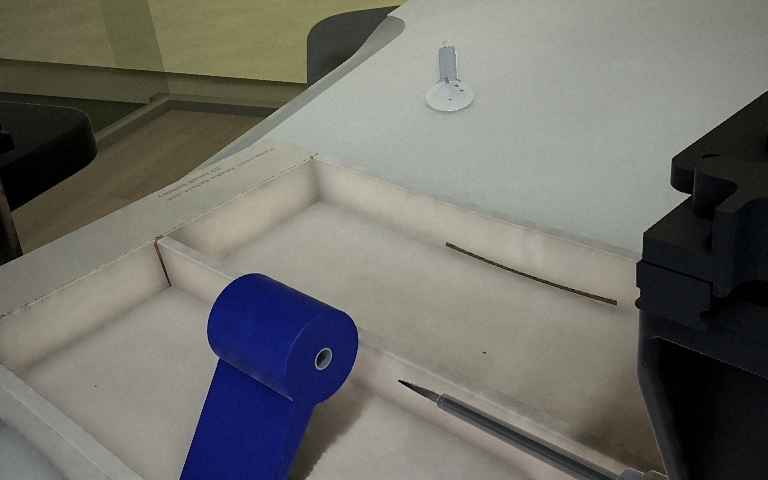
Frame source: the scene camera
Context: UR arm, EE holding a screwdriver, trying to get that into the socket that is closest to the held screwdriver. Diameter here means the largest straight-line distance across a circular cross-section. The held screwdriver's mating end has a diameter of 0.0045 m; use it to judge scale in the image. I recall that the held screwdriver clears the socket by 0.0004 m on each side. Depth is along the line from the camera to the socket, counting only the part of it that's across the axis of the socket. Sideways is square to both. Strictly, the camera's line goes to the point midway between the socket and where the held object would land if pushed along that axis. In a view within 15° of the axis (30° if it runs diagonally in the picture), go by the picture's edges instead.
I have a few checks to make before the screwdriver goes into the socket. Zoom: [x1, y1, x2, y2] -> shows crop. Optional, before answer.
[280, 240, 520, 480]
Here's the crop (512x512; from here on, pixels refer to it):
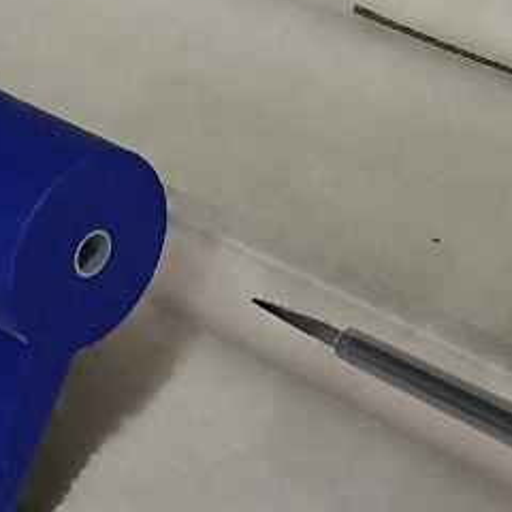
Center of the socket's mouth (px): (92, 253)
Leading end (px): (259, 300)
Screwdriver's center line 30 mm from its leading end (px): (446, 393)
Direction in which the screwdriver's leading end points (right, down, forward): [-0.70, -0.24, 0.68]
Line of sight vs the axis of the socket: 51 deg
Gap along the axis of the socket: 20 mm
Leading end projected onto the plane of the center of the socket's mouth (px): (146, 243)
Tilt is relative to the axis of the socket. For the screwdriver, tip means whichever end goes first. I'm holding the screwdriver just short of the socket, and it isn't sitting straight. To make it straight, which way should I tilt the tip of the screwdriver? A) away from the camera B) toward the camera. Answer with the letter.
B
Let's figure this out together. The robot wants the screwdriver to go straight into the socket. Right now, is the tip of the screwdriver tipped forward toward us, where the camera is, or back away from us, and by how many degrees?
Back away from us, 4 degrees.
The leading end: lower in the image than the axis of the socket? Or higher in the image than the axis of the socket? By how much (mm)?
Higher, 4 mm
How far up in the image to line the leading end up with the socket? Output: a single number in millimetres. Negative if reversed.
-4
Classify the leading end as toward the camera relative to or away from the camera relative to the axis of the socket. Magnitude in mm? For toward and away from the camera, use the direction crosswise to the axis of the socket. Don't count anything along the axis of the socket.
Away, 9 mm
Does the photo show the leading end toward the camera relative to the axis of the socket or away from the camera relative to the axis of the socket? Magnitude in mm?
Away, 9 mm
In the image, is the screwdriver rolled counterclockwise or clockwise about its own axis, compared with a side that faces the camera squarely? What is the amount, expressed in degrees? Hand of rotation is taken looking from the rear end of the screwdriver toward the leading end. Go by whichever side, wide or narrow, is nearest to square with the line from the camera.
Counterclockwise, 11 deg
